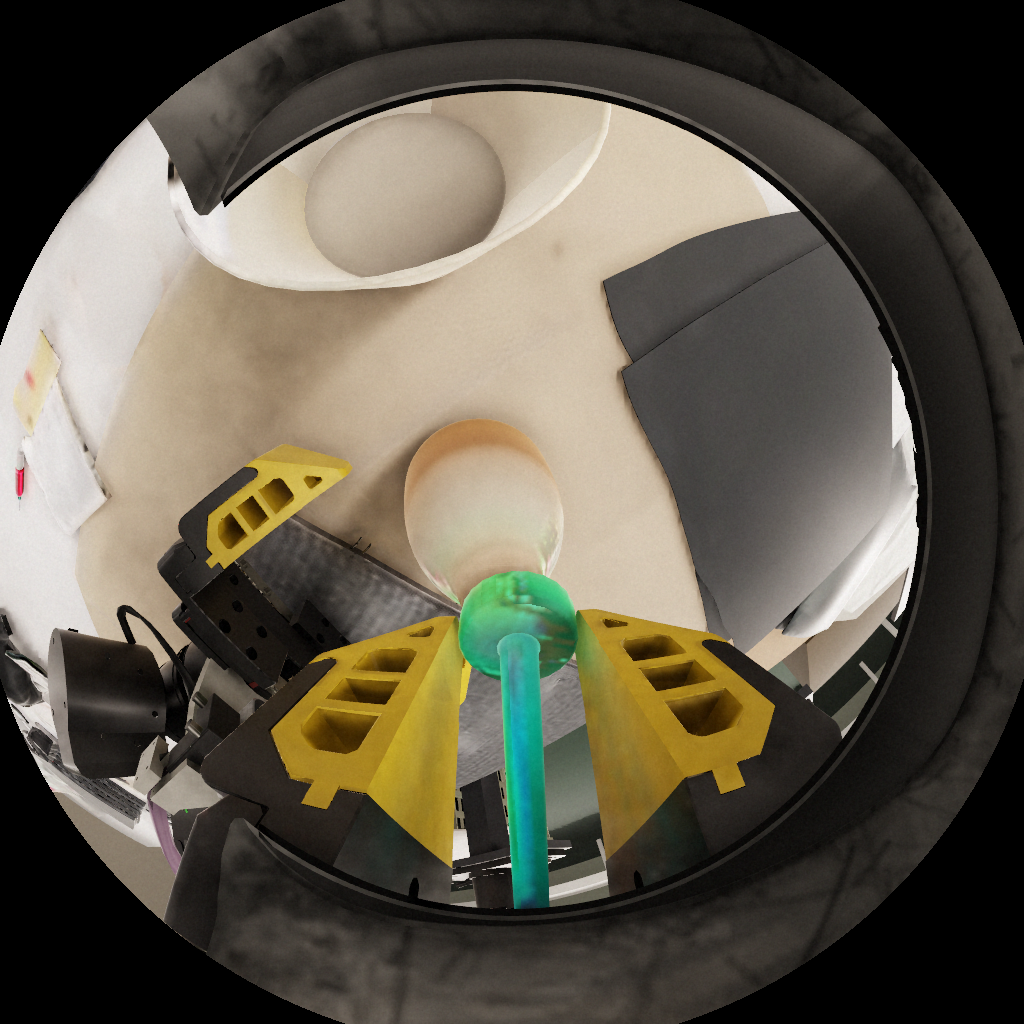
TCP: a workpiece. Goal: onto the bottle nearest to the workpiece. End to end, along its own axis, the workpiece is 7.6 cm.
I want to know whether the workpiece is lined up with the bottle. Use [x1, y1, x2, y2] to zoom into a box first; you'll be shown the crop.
[410, 400, 870, 860]
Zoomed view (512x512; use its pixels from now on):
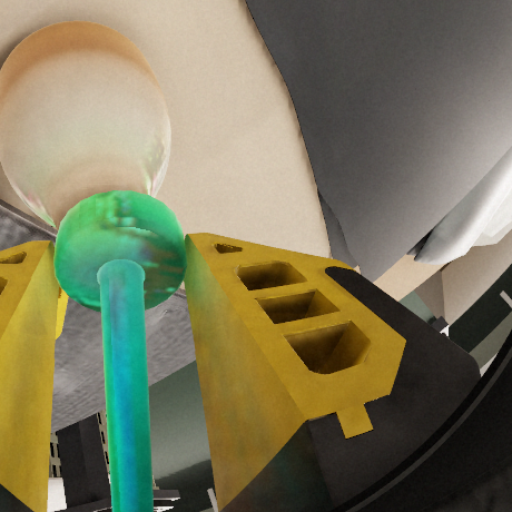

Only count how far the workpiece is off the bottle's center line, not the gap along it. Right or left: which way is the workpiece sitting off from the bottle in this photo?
right

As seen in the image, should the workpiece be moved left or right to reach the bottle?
Left
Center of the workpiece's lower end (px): (120, 241)

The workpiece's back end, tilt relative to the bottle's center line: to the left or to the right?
Left

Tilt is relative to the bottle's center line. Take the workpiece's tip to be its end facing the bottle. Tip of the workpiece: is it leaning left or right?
Right.
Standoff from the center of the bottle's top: 0.0050 m
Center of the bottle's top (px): (104, 224)
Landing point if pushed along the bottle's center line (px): (116, 228)
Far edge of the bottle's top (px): (113, 256)

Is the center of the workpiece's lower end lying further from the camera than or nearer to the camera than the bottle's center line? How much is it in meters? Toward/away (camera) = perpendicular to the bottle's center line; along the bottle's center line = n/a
0.0024 m further

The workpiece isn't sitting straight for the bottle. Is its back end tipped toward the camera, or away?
Toward

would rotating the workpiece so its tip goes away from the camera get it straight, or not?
no
